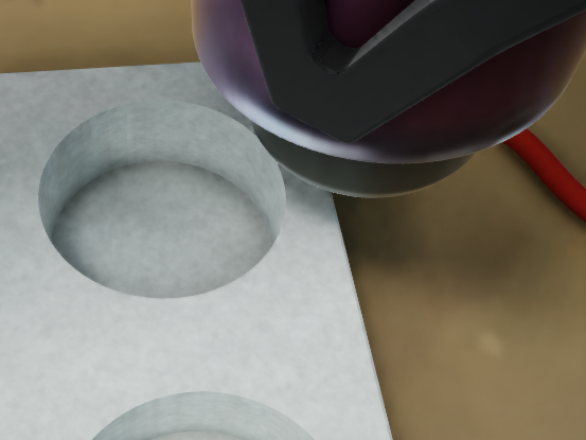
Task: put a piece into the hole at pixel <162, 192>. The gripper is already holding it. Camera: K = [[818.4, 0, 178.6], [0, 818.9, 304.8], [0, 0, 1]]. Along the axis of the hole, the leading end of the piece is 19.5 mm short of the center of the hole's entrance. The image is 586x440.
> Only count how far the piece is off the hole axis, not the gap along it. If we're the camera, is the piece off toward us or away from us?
away from us

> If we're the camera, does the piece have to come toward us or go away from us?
toward us

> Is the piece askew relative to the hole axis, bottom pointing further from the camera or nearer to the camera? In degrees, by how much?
2° nearer

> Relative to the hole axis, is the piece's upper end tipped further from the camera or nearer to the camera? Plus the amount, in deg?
2° further

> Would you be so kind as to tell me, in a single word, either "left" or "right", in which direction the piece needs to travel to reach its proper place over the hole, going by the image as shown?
left

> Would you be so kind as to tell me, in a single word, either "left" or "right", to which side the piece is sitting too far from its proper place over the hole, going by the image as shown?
right

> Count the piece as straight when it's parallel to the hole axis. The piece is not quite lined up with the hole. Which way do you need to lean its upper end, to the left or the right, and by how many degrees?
To the right, 4°

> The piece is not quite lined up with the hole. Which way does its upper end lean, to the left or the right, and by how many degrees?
To the left, 4°

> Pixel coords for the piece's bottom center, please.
x=363, y=115

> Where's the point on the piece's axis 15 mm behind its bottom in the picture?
x=375, y=59

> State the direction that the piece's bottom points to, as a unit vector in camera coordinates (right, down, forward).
[0.03, 0.52, 0.86]

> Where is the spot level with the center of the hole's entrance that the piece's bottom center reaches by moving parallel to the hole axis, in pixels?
x=343, y=173
